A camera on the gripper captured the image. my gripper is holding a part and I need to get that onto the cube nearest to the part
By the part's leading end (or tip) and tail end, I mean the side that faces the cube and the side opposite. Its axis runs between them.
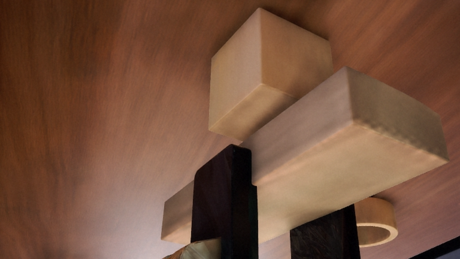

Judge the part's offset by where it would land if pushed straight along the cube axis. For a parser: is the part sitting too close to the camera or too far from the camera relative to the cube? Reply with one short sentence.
It is too far from the camera.

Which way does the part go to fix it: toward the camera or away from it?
Toward the camera, 2.5 mm.

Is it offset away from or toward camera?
Away

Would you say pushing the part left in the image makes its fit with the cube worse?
No

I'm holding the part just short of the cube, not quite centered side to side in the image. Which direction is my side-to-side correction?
Leftward.
